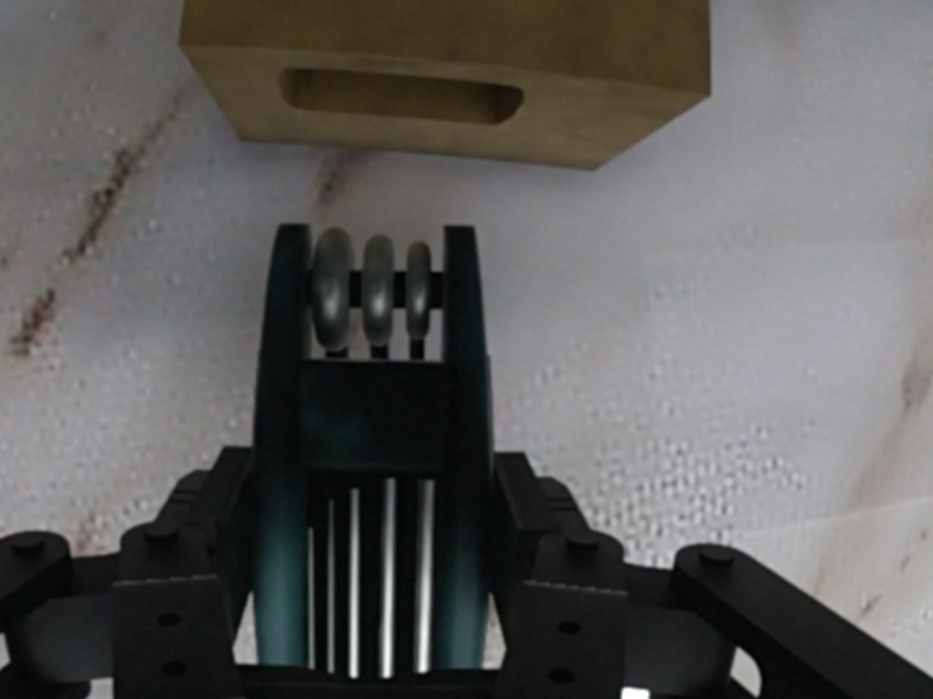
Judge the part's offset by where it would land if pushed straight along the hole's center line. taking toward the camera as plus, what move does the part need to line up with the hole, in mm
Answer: -9 mm

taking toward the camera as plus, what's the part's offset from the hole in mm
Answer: +9 mm

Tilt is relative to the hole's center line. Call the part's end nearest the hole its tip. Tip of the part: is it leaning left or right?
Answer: Left.

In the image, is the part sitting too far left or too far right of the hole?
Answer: Left

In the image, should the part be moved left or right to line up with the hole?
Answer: Right
